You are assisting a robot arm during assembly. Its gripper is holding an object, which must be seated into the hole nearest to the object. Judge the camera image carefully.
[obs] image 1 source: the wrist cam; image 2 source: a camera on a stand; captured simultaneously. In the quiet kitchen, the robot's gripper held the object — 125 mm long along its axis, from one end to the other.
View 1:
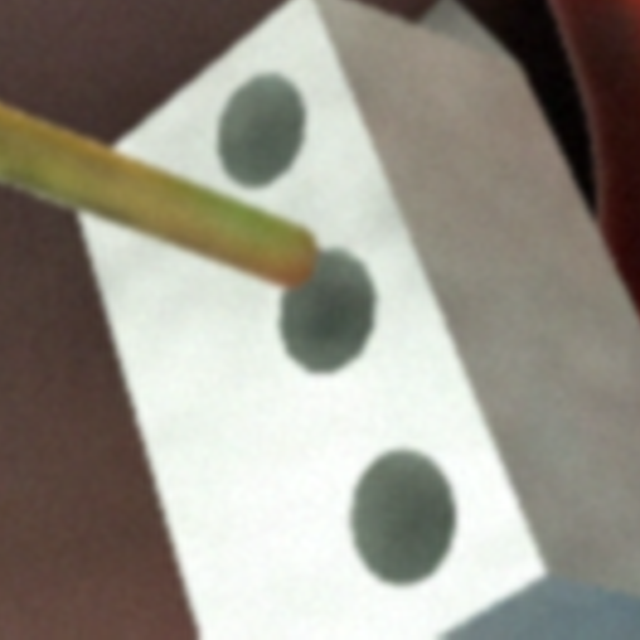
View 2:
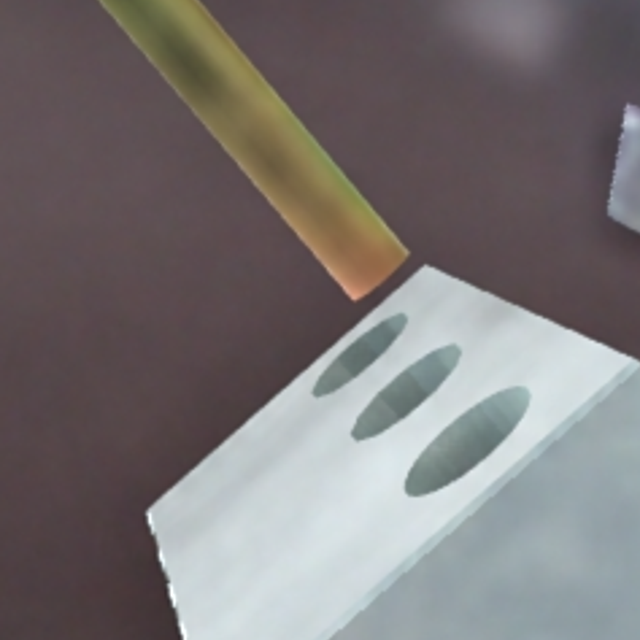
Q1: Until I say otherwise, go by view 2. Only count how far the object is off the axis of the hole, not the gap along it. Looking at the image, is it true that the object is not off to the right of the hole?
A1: No
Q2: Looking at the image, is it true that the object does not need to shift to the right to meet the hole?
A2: Yes
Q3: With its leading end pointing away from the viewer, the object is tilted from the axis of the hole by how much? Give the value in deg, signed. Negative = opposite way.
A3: -4
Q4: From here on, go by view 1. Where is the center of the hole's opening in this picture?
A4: (326, 310)
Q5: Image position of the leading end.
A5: (293, 257)
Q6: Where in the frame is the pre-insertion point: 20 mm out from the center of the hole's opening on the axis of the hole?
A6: (168, 262)
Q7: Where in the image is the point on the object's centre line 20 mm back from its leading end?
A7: (127, 191)
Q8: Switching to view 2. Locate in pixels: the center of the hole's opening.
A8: (405, 392)
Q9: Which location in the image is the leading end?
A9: (380, 276)
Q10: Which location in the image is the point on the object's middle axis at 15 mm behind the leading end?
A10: (261, 132)
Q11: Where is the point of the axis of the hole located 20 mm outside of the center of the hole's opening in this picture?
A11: (247, 207)
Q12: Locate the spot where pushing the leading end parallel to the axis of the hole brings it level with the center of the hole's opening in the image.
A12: (445, 353)
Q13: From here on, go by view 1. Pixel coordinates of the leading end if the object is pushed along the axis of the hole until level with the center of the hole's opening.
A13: (359, 278)
